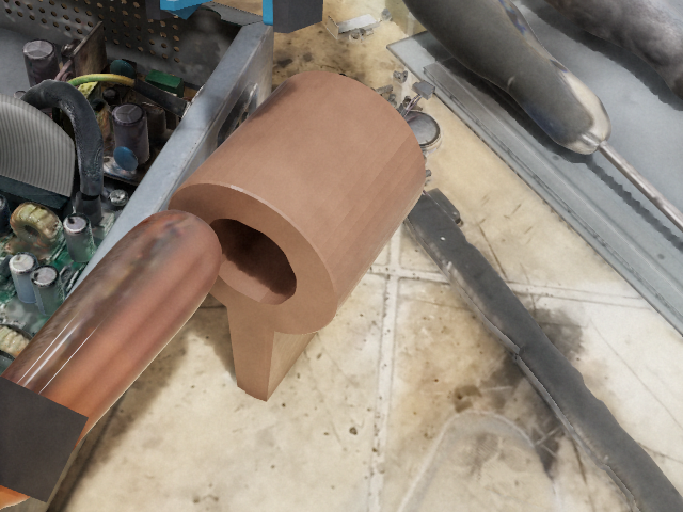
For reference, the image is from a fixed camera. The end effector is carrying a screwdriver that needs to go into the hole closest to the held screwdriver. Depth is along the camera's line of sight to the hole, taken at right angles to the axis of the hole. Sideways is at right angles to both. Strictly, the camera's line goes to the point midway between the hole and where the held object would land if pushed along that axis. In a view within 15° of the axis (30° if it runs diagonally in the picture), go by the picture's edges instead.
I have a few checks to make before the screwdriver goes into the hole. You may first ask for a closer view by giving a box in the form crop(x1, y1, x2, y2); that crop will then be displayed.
crop(0, 60, 360, 420)
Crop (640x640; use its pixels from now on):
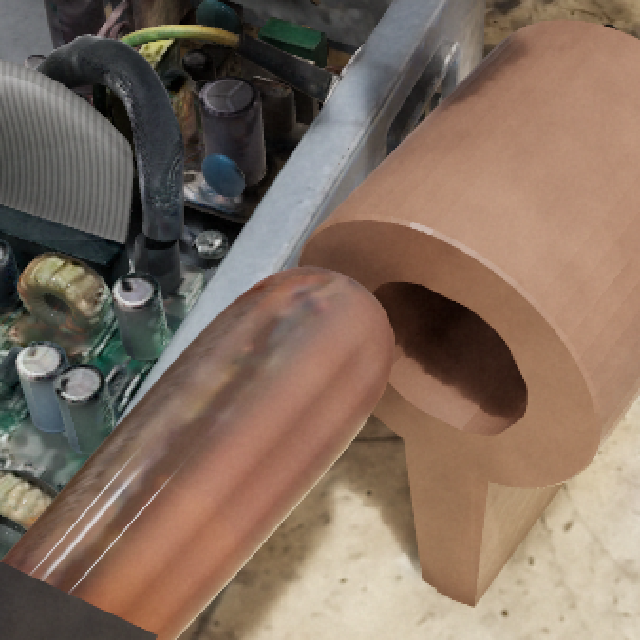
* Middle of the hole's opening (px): (442, 361)
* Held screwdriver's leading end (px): (354, 303)
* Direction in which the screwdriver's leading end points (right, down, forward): [0.48, -0.66, 0.58]
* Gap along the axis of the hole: 6.0 mm
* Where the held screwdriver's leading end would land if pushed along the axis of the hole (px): (379, 275)
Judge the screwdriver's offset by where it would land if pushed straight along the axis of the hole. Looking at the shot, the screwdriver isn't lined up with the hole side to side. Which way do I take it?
Right
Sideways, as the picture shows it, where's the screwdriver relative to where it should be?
Too far left
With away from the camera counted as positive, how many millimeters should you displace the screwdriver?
6.1 mm
